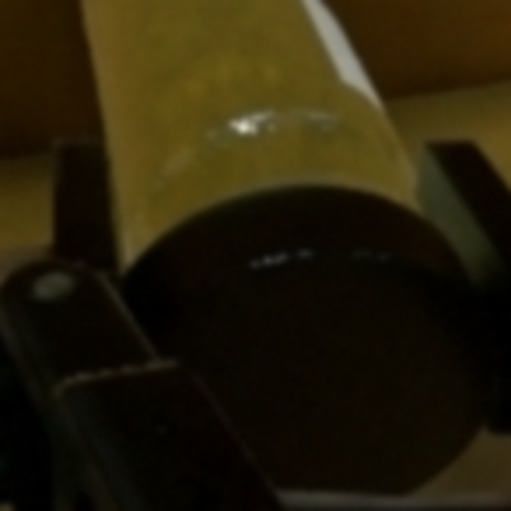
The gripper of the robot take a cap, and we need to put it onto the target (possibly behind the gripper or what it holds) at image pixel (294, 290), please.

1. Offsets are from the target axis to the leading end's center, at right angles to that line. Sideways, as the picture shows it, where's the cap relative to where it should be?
Too far left
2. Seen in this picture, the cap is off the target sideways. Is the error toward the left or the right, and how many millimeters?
Toward the left, 2.6 mm
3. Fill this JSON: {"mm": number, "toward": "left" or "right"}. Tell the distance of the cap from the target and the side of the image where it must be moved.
{"mm": 2.6, "toward": "right"}
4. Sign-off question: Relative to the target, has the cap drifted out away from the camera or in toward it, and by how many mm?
In toward the camera, 7.2 mm
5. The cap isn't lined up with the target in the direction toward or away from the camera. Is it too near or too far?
Too near
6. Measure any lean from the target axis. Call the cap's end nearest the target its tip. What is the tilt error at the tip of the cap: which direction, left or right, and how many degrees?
Right, 2°
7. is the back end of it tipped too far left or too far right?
left
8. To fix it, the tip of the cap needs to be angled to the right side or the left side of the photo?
It needs to be angled to the left side.
